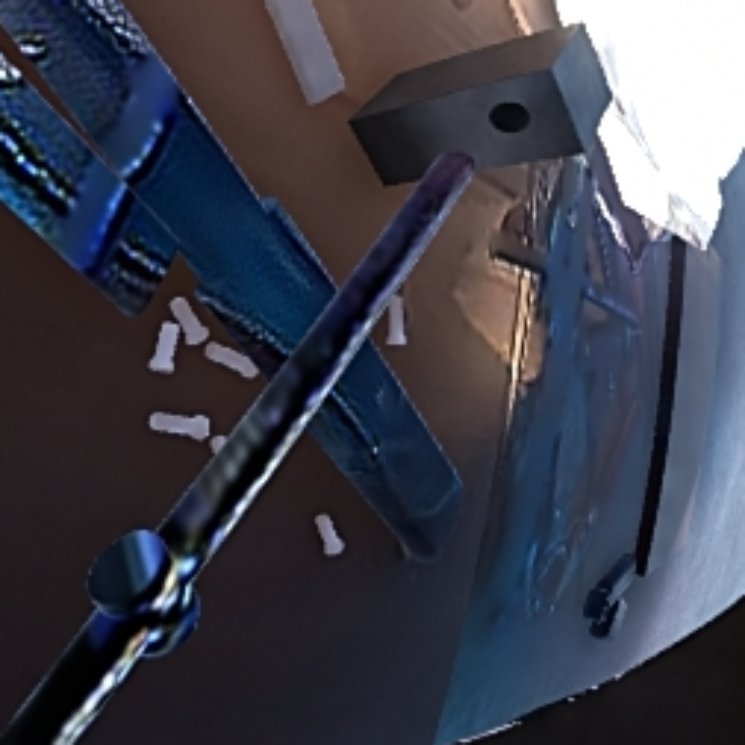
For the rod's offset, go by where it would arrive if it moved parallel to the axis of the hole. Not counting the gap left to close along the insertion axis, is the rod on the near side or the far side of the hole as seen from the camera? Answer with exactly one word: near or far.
far
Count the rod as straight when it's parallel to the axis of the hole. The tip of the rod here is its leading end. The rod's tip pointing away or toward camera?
away
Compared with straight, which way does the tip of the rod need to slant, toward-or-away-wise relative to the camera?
Toward the camera
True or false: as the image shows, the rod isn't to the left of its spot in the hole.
False
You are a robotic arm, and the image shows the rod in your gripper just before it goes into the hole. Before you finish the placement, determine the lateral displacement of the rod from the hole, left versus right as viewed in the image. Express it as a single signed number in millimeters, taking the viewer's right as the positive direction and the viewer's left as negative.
-3.4 mm
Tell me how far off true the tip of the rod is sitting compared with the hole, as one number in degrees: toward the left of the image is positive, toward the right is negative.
2°
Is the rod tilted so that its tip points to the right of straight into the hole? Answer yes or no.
no
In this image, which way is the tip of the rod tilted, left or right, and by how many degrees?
Left, 2 degrees
